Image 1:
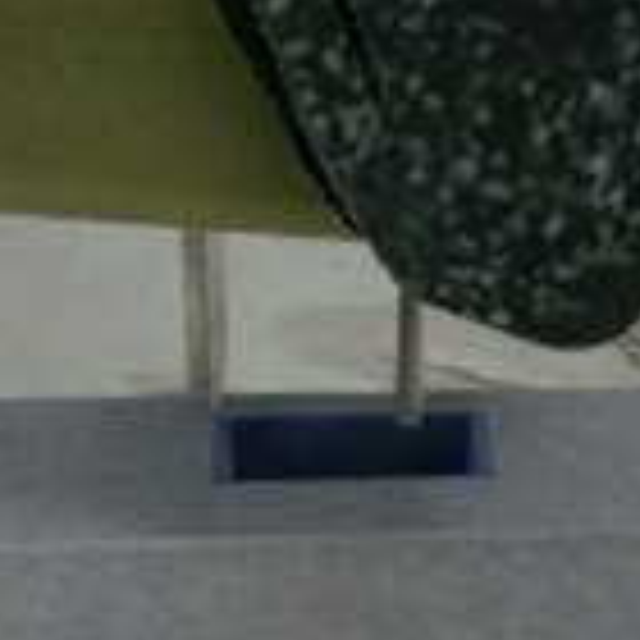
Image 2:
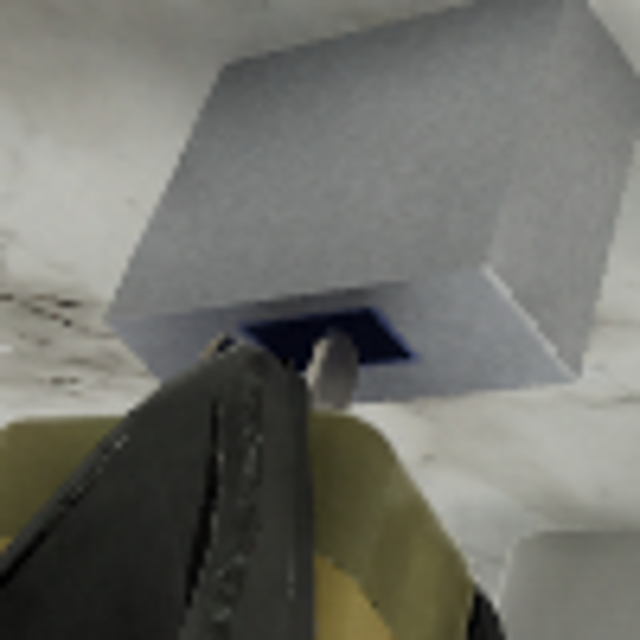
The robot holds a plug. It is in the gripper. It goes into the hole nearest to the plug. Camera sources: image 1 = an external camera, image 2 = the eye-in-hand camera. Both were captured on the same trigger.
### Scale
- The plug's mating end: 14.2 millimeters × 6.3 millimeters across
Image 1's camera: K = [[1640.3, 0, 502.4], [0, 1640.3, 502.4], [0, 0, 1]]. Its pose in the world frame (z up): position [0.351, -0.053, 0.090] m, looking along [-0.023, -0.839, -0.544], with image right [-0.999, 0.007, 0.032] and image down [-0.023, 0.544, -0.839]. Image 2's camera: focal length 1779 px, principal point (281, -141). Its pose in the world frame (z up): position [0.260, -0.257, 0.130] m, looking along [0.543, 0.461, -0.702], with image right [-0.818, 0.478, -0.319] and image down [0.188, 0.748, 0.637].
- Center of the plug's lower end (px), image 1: (309, 407)
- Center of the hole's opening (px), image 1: (352, 446)
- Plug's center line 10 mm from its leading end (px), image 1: (309, 261)
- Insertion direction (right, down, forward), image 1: [-0.03, 0.84, 0.54]
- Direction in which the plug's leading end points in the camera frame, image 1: [-0.07, 0.85, 0.53]
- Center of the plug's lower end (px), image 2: (288, 343)
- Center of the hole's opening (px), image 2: (327, 342)
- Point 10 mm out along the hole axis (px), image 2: (294, 431)
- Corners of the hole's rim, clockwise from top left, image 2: (245, 326), (370, 309), (412, 358), (286, 372)
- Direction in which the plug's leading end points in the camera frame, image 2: [0.30, -0.62, 0.73]
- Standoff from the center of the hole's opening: 1.6 mm
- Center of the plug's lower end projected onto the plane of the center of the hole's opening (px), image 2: (293, 330)
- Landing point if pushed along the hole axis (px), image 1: (310, 428)
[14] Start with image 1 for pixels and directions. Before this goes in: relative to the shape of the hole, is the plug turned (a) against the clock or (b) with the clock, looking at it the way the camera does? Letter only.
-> b
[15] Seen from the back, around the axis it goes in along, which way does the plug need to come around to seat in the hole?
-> Counterclockwise
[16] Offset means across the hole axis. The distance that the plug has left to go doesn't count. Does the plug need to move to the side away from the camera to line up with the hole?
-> No
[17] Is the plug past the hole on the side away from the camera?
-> Yes
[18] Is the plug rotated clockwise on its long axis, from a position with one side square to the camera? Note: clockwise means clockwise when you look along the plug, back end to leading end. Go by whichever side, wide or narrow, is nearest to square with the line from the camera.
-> Yes
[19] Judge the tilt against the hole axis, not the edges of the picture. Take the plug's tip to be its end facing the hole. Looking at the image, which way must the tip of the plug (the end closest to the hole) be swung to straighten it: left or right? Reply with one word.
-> right
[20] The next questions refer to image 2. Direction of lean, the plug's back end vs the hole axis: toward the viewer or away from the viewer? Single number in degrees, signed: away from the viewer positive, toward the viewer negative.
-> -2
